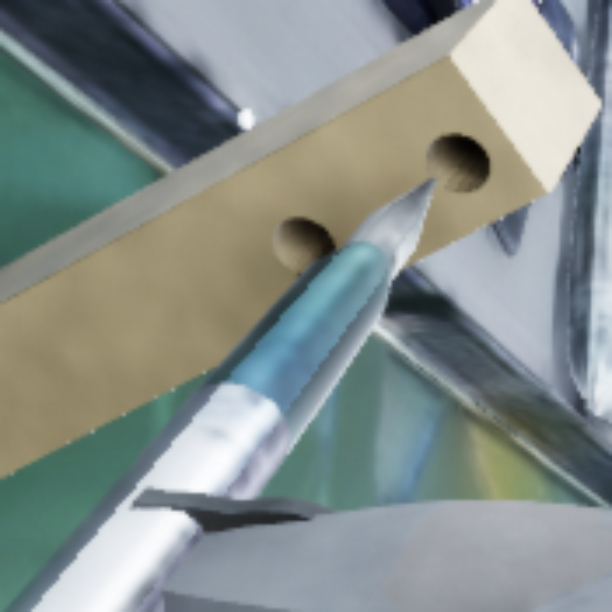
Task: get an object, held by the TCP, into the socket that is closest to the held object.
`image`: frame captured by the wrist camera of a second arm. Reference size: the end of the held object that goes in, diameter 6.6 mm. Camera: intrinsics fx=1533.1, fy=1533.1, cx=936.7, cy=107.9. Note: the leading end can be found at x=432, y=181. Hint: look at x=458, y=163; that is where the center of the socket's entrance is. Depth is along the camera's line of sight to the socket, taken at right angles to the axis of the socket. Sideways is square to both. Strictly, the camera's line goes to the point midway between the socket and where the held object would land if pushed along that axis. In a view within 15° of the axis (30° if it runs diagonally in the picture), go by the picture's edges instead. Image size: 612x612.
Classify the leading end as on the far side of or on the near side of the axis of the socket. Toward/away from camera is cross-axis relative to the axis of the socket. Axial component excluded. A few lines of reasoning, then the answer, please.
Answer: Leading end at x=432, y=181, socket at x=458, y=163
Gap along the axis ≈ 2.0 mm
Pushed straight in, it lands at x=437, y=174
Its miss has a component of 20.3 px to the far side
Scale that way ≈ 6.74 px/mm
Offset = 20.3 / 6.74 = 3.0 mm
So: Far side
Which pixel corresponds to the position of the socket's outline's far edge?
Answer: x=440, y=186
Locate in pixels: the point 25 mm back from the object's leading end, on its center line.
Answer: x=355, y=277
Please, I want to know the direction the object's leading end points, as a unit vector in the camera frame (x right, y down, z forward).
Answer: [0.05, -0.40, 0.92]
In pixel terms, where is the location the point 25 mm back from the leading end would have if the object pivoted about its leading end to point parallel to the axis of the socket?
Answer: x=359, y=277
